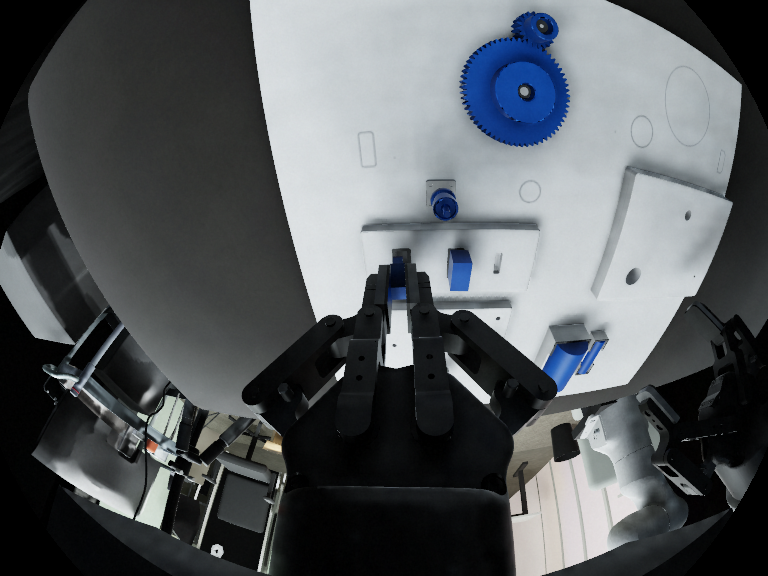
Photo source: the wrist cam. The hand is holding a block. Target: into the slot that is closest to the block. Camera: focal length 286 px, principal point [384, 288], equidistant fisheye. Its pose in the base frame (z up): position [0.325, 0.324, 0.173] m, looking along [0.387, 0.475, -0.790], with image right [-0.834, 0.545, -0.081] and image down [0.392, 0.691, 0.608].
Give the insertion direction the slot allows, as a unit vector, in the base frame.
[0.00, 0.00, -1.00]
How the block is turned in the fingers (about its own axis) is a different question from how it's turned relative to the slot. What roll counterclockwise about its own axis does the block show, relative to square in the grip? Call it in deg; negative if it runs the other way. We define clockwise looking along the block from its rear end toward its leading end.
0
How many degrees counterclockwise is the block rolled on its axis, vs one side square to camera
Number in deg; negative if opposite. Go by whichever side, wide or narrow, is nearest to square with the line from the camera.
3
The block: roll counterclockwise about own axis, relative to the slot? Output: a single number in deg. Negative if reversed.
0
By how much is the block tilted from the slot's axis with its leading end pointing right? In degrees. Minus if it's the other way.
-3
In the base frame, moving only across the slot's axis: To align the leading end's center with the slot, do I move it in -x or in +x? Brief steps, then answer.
Move right ≈ 2.1 mm, along [-0.83, 0.56, 0.00]
Move away from the camera ≈ -1.8 mm, along [0.56, 0.83, 0.00]
x: 2.1 × -0.83 + -1.8 × 0.56 = -2.8 mm
So: -x
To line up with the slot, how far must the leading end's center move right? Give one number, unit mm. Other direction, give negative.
2.1
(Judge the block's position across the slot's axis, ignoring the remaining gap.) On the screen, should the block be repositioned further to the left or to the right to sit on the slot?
It should be repositioned further to the right.
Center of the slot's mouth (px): [402, 264]
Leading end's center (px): [398, 267]
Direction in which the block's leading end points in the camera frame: [0.04, -0.64, 0.76]
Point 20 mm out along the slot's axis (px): [401, 282]
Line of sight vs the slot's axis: 33 degrees
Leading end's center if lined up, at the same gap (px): [401, 265]
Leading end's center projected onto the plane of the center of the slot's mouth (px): [398, 266]
